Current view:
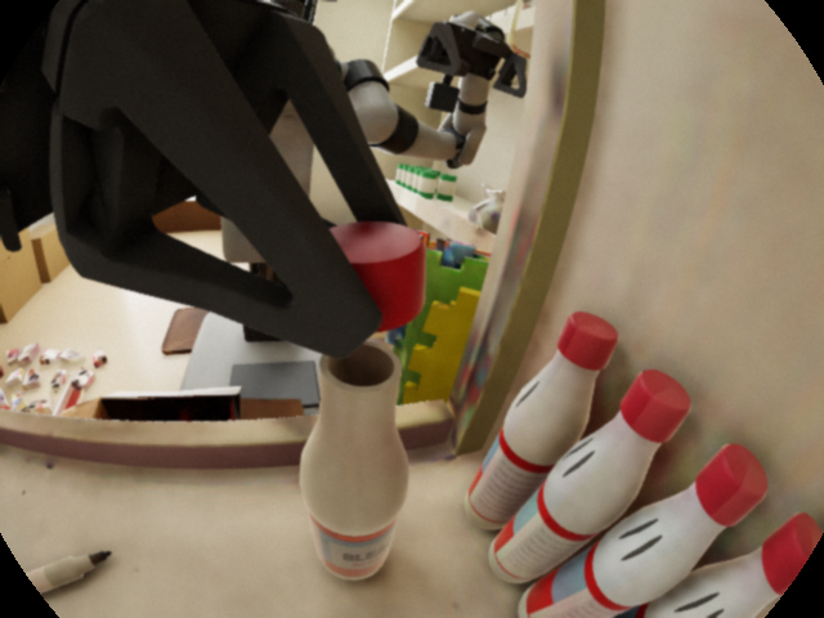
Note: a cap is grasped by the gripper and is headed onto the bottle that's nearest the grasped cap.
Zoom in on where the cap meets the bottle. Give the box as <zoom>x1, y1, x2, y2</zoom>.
<zoom>240, 140, 490, 390</zoom>
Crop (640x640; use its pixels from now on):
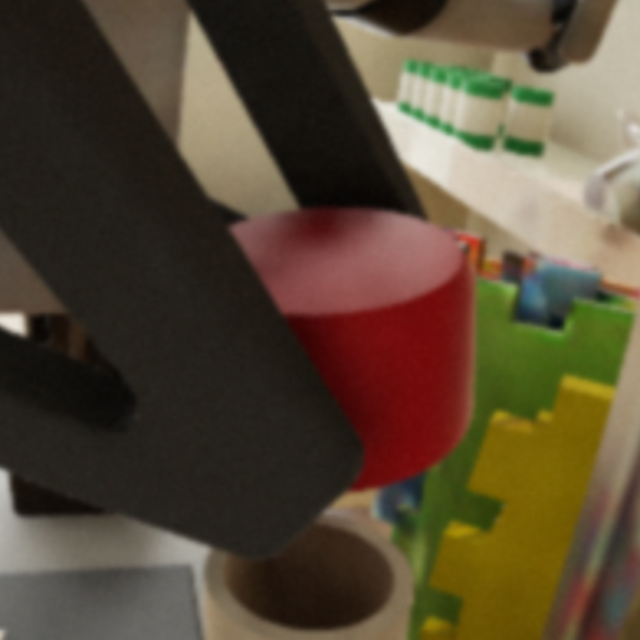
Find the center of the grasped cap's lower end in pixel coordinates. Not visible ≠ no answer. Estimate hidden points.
[329, 405]
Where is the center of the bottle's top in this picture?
[309, 572]
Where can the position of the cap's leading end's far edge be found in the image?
[334, 337]
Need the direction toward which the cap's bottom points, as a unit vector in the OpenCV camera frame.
[-0.03, 0.82, 0.57]
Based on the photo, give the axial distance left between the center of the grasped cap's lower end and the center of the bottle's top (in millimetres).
18.8
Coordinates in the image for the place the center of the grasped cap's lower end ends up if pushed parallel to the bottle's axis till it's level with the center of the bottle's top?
[314, 572]
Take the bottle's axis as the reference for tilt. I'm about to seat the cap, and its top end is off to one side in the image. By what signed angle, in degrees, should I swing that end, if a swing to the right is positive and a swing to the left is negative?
7.4°
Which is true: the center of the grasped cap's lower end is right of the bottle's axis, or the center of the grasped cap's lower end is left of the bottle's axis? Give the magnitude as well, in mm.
0.5 mm right
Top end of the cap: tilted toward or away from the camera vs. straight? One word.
toward
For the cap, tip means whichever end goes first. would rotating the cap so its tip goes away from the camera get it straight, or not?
no
